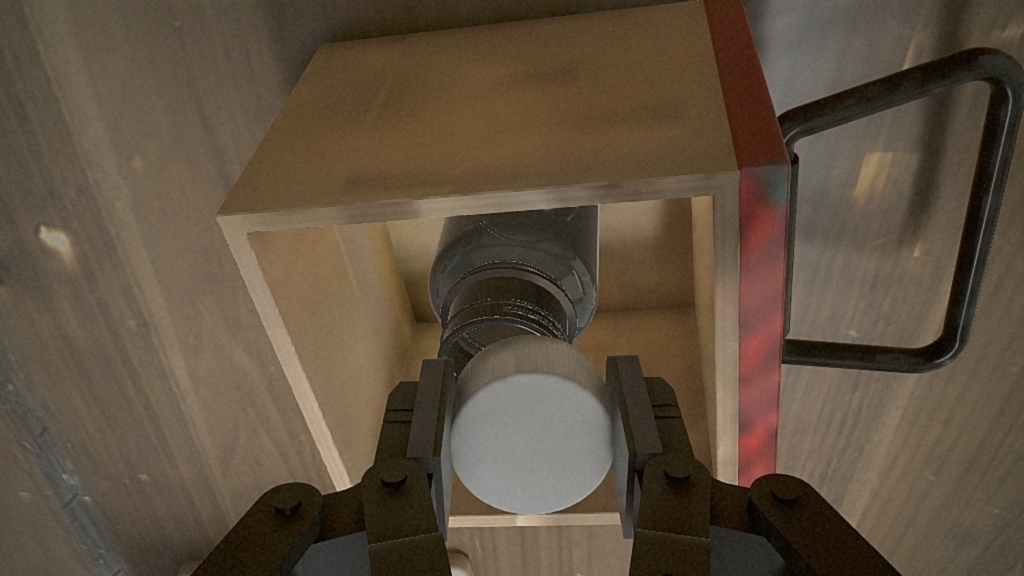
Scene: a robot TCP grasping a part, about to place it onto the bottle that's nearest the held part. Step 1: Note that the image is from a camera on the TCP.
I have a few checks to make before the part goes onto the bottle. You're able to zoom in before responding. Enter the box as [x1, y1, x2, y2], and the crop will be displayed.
[340, 246, 670, 576]
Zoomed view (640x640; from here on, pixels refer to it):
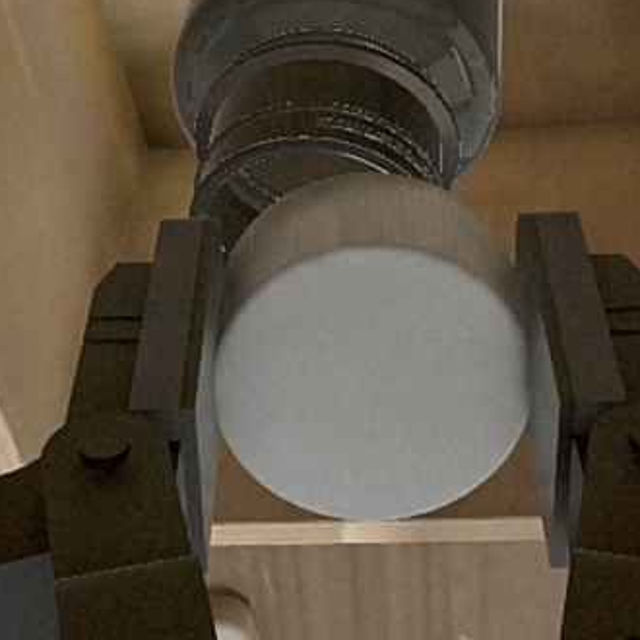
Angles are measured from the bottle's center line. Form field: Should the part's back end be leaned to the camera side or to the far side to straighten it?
The back end should be leaned 18° to the far side.
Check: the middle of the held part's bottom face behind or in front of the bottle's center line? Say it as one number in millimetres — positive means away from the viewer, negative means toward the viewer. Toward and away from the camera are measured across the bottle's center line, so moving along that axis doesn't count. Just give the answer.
-0.7
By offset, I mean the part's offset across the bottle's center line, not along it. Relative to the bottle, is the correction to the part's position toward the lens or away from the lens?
Away from the lens
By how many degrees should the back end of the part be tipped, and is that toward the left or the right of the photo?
4°, toward the left.
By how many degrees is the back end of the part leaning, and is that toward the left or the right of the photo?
4°, toward the right.
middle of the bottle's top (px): [313, 240]
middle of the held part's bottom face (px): [368, 307]
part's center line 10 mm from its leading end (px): [370, 349]
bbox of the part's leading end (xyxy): [218, 171, 517, 434]
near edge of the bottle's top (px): [323, 144]
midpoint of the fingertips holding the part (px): [369, 308]
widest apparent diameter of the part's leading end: 300 px
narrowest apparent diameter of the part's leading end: 262 px
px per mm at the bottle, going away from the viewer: 5.6
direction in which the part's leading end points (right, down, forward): [-0.01, -0.37, 0.93]
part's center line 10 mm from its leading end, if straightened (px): [362, 369]
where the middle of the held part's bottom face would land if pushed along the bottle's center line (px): [374, 244]
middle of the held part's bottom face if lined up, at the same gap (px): [304, 303]
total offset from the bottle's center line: 7.9 mm
